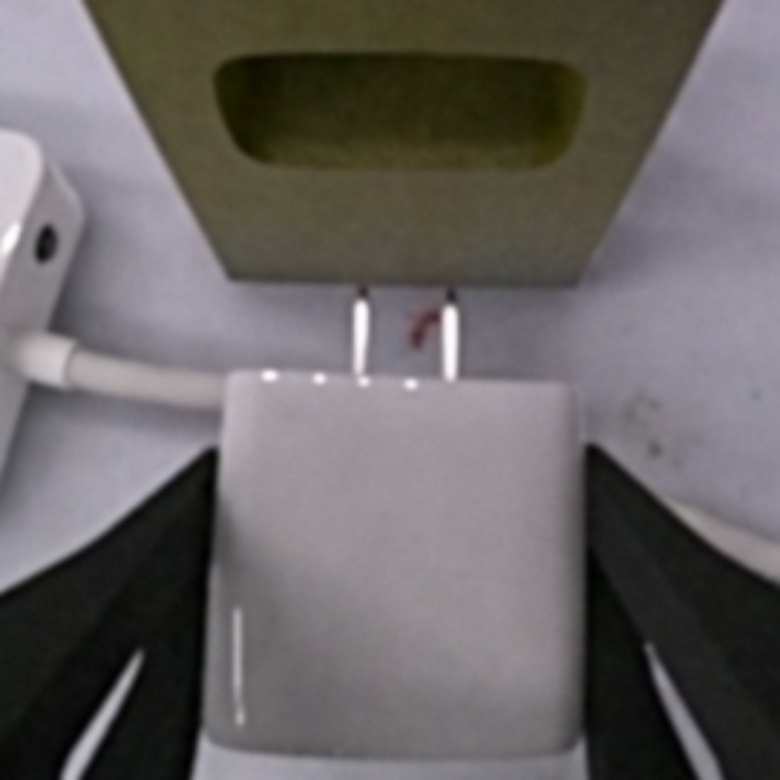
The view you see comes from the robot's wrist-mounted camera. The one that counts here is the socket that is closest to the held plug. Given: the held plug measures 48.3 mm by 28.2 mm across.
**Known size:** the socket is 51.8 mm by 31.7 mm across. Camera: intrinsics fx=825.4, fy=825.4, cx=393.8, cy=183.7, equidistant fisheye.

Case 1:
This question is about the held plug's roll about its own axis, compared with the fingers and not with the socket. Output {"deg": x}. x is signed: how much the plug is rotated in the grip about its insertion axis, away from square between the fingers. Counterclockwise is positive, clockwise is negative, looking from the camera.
{"deg": -4}

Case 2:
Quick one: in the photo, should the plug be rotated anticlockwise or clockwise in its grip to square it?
It should be rotated anticlockwise in its grip.

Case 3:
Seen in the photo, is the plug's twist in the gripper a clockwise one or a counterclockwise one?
It's a clockwise twist.

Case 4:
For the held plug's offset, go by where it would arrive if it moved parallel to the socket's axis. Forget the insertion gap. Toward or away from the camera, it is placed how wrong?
Too far away from the camera

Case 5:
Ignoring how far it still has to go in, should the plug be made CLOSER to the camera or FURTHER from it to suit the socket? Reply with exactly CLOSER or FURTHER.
CLOSER

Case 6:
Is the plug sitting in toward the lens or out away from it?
out

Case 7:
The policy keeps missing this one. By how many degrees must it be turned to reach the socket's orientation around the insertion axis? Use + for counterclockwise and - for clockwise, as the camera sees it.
4°

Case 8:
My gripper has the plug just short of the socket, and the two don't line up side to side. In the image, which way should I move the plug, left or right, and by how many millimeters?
Left, 2 mm

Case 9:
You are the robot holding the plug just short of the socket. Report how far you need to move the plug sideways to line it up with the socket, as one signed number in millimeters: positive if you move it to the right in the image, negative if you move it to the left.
-2 mm
